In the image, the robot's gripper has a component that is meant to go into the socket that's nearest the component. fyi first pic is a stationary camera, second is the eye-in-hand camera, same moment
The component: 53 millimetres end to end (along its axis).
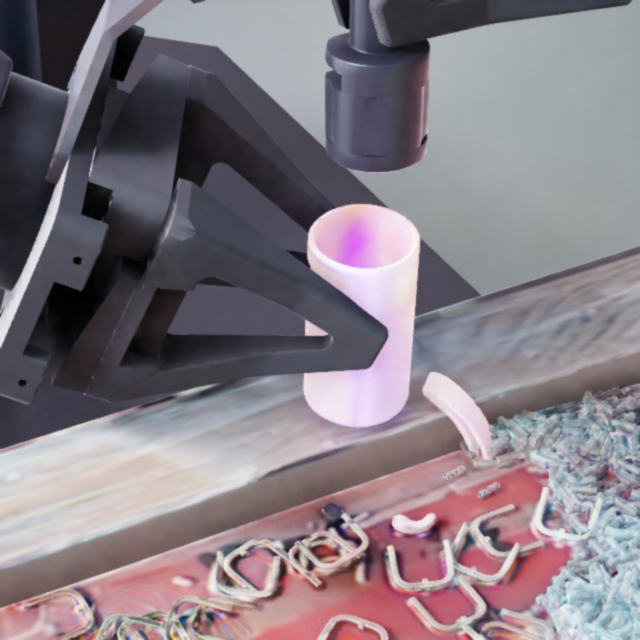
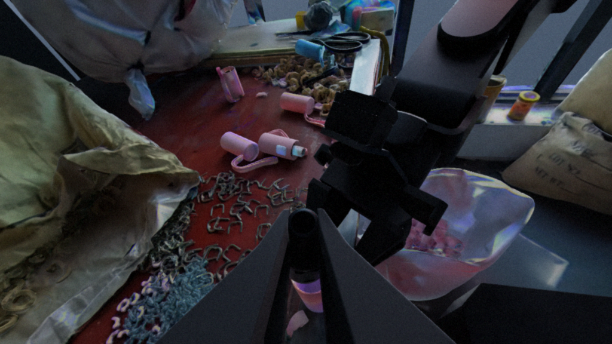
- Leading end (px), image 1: (376, 150)
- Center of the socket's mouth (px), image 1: (364, 236)
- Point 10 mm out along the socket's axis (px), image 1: (365, 207)
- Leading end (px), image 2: (305, 260)
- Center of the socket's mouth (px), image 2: (311, 271)
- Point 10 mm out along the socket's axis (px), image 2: (309, 266)
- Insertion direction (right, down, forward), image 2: [0.14, 0.66, 0.74]
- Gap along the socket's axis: 28.2 mm
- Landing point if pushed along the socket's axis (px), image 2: (310, 274)
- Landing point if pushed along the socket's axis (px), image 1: (371, 234)

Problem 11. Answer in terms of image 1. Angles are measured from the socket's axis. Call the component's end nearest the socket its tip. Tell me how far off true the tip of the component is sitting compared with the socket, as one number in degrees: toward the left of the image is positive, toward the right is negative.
-2.1°

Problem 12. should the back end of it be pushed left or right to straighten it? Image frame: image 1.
right

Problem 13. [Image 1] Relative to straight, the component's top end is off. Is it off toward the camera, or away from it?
away

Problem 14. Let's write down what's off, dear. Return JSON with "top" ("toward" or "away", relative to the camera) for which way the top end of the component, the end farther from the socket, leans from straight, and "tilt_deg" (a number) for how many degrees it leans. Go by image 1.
{"top": "away", "tilt_deg": 7.6}

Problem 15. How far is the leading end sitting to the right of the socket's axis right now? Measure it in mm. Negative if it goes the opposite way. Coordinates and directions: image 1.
2.0

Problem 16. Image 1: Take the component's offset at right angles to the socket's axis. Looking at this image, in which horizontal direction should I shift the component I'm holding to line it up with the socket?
To the left.

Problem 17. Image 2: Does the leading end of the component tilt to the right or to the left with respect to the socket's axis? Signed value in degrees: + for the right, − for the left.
-5.2
